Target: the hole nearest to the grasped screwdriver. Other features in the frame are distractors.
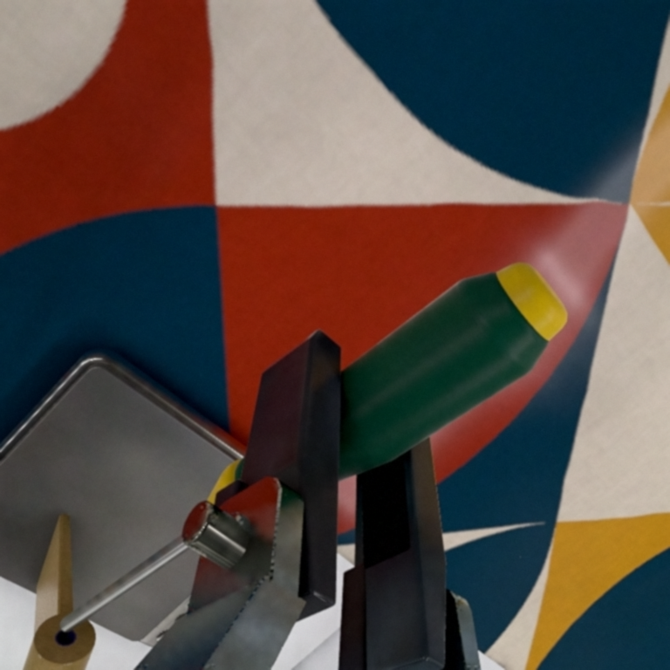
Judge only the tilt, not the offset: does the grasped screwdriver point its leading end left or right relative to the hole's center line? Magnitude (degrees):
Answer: Left, 21 degrees
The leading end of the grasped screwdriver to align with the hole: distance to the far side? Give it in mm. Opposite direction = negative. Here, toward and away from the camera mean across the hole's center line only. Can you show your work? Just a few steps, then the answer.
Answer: Leading end at [65, 625], hole at [65, 637]
Gap along the axis ≈ 6.1 mm
Pushed straight in, it lands at [60, 639]
Its miss has a component of 3.2 px to the near side
Scale that way ≈ 2.96 px/mm
Offset = 3.2 / 2.96 = 1.1 mm
Answer: 1.1
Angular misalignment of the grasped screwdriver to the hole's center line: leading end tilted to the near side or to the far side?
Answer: Far side
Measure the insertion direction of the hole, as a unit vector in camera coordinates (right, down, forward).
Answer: [-0.39, 0.87, 0.29]
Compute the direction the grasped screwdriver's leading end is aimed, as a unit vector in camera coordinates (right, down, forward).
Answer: [-0.72, 0.57, 0.40]
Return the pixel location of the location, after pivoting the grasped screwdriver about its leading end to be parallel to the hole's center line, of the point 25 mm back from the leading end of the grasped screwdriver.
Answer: [87, 564]
